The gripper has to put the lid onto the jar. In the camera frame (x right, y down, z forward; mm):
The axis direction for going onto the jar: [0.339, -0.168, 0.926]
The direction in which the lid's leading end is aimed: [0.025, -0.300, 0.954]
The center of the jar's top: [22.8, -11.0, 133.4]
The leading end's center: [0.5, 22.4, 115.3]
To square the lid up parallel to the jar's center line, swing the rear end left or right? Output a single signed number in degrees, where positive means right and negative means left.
-18

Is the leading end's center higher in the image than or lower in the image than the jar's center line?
Lower

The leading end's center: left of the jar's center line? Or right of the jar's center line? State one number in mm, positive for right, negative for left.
-12.9

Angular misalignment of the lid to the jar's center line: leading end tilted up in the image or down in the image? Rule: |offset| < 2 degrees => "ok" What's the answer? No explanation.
Up
